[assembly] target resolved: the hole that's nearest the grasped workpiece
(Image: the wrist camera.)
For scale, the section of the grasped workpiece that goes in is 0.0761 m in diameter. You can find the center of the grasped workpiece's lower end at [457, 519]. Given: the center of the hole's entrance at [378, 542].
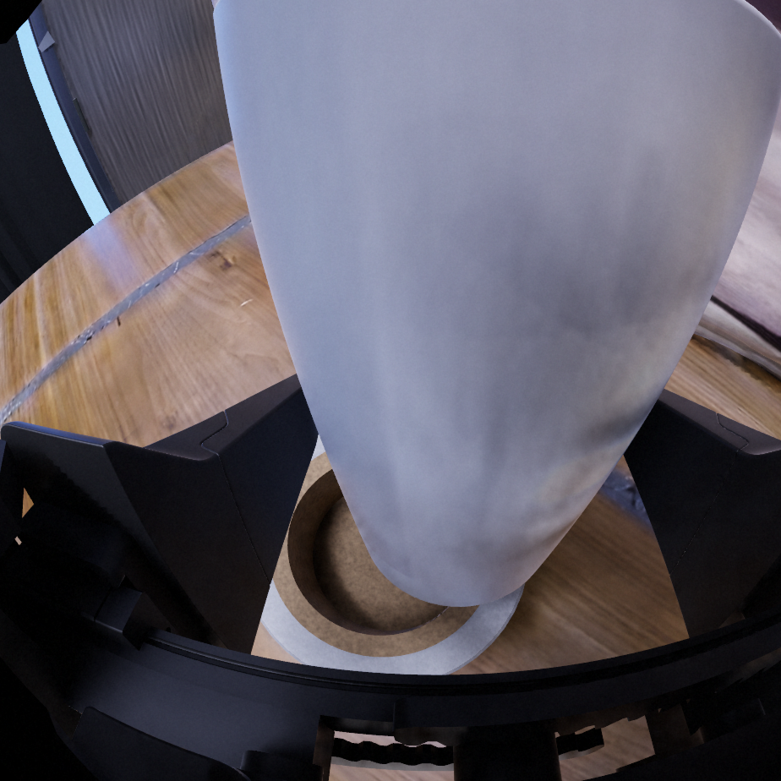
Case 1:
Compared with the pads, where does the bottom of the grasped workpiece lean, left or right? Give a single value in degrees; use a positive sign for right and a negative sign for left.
0

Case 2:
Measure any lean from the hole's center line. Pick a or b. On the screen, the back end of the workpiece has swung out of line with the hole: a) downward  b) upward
b

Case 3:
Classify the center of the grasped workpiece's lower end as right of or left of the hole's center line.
right

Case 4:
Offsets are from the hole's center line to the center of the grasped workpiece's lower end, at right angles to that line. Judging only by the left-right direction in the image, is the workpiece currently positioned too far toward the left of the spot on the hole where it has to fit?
No

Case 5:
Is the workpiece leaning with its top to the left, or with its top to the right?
Top to the right

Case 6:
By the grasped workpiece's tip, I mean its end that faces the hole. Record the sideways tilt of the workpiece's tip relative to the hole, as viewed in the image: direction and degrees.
Left, 2°

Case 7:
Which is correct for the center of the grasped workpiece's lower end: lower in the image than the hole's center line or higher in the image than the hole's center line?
higher

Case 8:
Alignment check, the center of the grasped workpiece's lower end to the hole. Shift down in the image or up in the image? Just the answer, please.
down

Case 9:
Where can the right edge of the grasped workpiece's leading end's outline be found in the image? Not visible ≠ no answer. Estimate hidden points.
[548, 515]

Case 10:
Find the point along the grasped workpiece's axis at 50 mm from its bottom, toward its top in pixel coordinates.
[468, 435]

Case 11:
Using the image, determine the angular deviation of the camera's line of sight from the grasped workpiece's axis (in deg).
29°

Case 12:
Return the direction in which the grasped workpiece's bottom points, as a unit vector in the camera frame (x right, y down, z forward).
[-0.01, 0.79, 0.61]

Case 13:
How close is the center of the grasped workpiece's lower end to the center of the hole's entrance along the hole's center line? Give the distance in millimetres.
Unclear from nearly end-on: roughly 0 to 15 mm. A look from the side would settle it.

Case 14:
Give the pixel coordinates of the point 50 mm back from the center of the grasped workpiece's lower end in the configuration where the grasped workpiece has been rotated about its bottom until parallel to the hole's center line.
[464, 479]

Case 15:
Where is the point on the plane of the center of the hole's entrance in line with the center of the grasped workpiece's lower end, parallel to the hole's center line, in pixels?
[456, 525]

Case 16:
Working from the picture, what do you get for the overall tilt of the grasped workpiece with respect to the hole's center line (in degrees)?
16°
